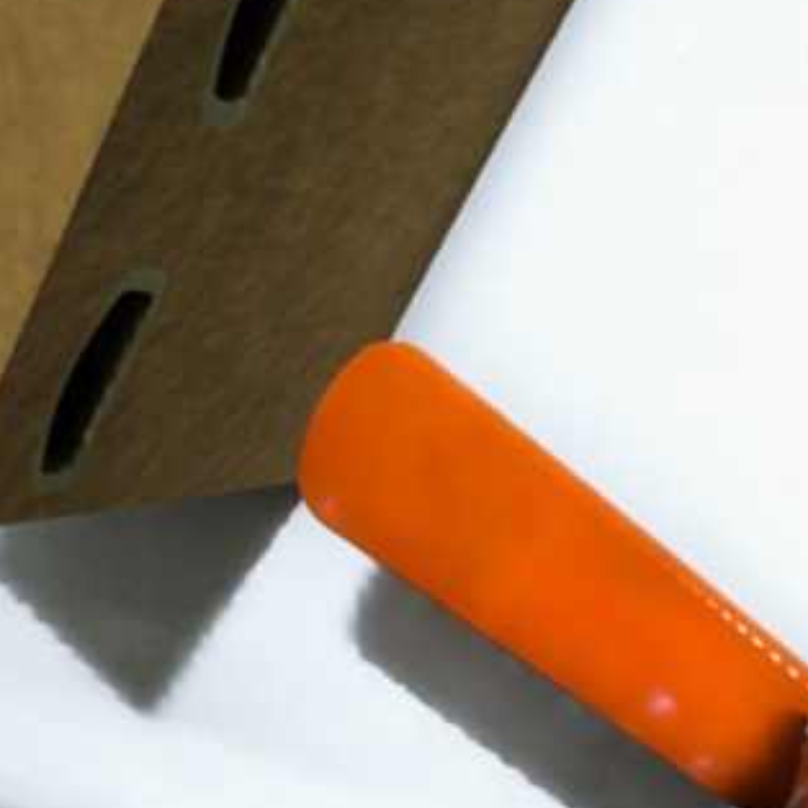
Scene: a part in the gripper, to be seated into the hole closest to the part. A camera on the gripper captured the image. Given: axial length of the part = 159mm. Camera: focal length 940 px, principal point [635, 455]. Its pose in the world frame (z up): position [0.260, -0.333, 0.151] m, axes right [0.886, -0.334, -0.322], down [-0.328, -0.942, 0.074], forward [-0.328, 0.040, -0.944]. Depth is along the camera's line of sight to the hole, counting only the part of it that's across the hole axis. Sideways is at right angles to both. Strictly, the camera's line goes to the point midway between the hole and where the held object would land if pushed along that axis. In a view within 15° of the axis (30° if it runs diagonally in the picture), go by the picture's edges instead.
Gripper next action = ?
Move the part 1.39 cm down in the image and 0.45 cm closer to the camera. Then guide it straight in.
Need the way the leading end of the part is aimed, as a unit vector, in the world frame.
[-0.60, 0.80, 0.02]
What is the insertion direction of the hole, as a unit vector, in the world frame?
[-0.59, 0.81, 0.00]
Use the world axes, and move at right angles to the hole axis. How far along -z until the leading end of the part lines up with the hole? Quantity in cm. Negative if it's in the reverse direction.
-1.05
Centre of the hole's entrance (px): [90, 384]
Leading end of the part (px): [324, 405]
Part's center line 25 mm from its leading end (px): [499, 535]
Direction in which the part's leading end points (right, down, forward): [-0.80, -0.56, 0.21]
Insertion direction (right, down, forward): [-0.79, -0.57, 0.23]
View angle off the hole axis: 51 degrees
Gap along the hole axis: 1.95 cm
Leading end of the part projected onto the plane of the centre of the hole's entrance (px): [203, 310]
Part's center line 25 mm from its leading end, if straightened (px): [496, 538]
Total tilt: 1 degree
